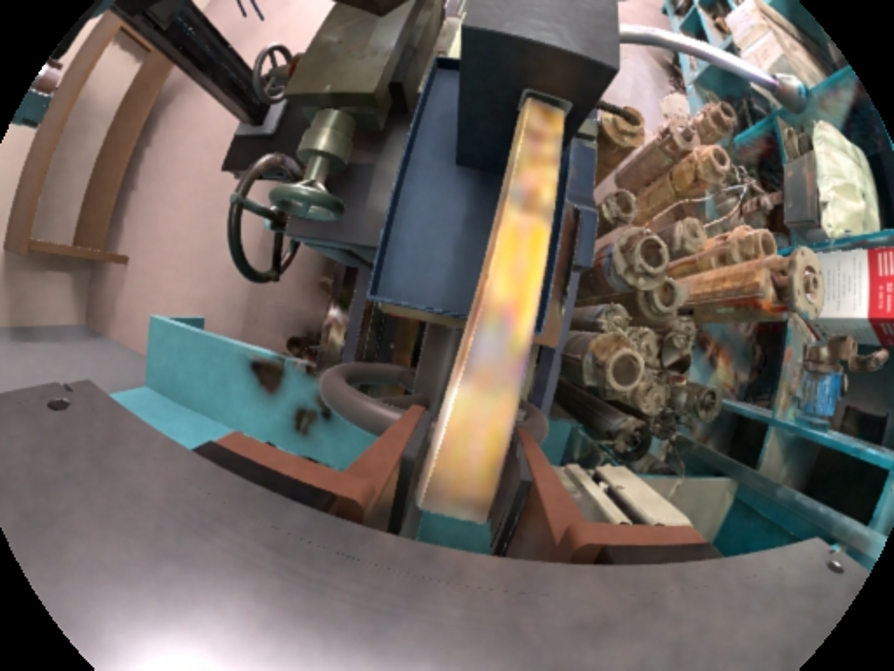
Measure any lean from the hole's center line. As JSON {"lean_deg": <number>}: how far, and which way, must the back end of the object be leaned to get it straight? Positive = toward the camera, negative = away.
{"lean_deg": -8}
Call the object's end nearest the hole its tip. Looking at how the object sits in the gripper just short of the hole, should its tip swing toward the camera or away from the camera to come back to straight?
Its tip should swing 8° toward the camera.
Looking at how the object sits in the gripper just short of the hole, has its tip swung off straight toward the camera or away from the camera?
Its tip has swung 8° away from the camera.
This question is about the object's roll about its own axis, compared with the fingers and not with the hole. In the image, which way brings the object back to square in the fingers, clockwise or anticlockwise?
anticlockwise
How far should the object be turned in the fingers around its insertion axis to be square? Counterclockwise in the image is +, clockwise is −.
9°
